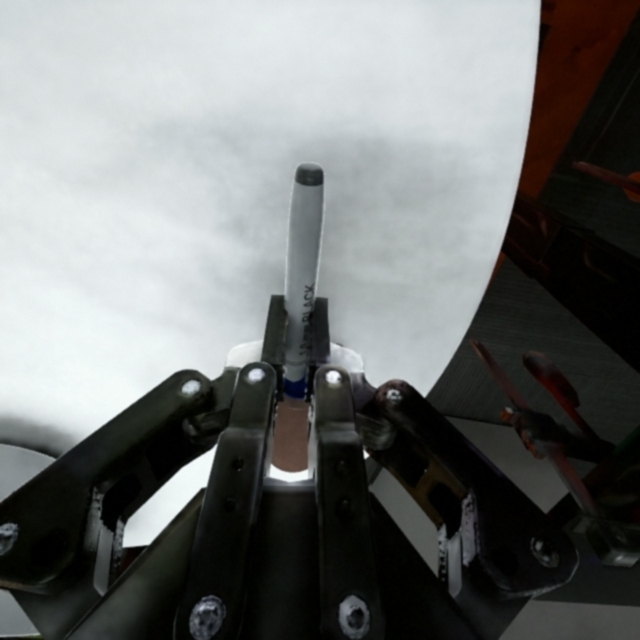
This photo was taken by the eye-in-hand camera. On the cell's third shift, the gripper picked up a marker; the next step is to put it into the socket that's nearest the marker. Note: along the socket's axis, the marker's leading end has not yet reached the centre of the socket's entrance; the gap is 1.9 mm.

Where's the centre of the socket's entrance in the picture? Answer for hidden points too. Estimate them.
(299, 383)
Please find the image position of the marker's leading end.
(293, 381)
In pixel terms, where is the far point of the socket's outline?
(300, 371)
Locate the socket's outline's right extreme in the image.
(318, 385)
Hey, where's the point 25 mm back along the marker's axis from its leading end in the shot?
(296, 347)
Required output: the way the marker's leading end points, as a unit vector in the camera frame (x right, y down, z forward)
[-0.10, 0.70, 0.70]
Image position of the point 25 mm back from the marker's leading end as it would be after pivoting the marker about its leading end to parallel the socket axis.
(297, 340)
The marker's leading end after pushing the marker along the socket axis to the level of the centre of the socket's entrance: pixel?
(293, 383)
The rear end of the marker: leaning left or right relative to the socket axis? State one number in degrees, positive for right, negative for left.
0
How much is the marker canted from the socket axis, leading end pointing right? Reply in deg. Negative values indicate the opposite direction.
0
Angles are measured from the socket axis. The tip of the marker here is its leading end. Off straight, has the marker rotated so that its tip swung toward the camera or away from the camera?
Away from the camera
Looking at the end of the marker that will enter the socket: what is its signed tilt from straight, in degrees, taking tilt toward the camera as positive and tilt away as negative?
-11°
